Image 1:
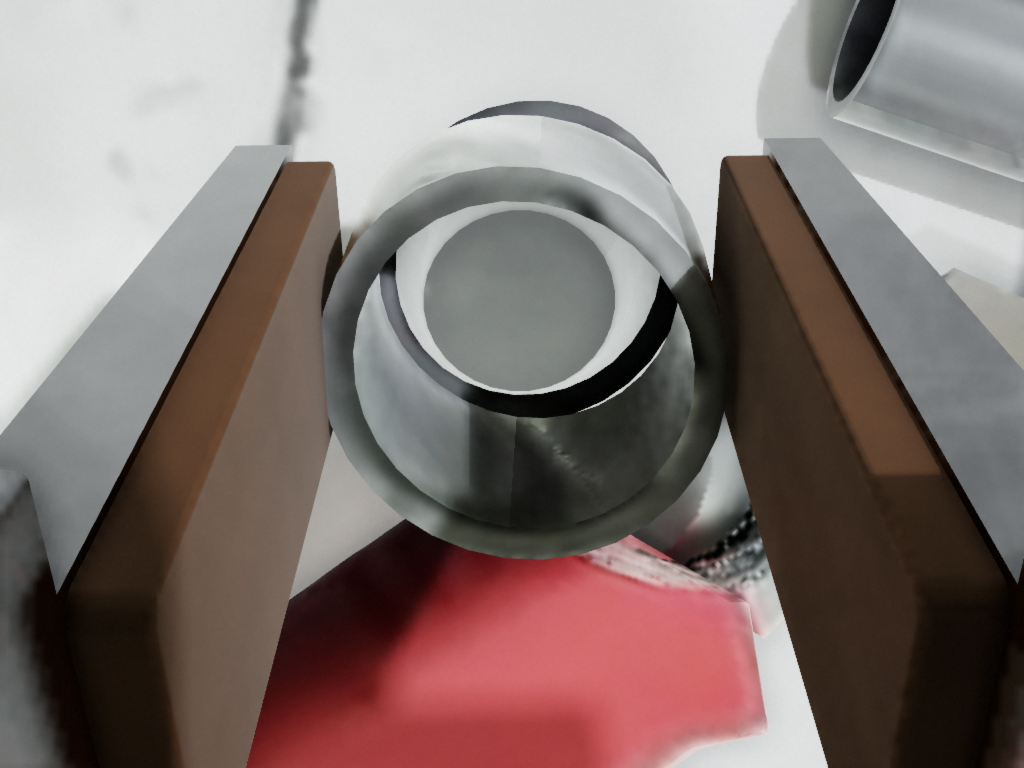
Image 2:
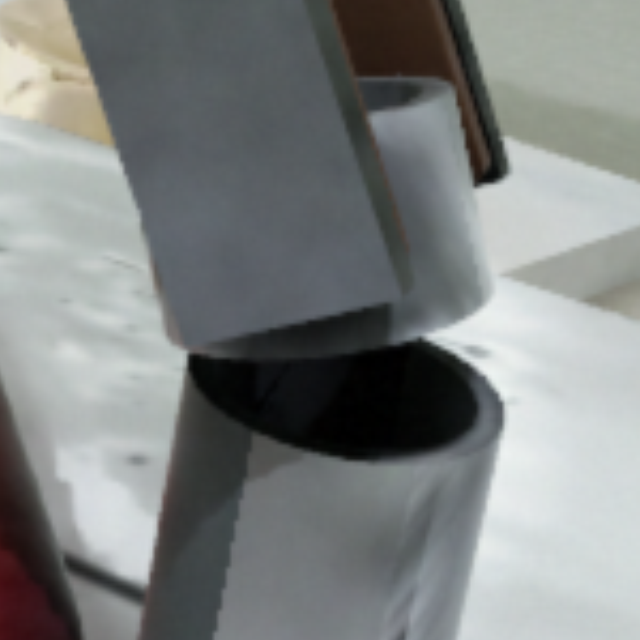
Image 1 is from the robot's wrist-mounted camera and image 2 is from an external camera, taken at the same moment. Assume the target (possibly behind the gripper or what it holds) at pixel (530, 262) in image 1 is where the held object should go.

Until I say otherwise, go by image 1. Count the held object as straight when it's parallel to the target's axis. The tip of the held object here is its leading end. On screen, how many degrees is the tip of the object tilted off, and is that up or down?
20.7°, up

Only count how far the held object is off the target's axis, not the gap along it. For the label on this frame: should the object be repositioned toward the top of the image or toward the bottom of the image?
Top

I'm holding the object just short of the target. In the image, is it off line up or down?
down

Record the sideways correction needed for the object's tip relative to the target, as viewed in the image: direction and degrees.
Left, 3.8°

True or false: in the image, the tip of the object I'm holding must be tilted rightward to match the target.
False
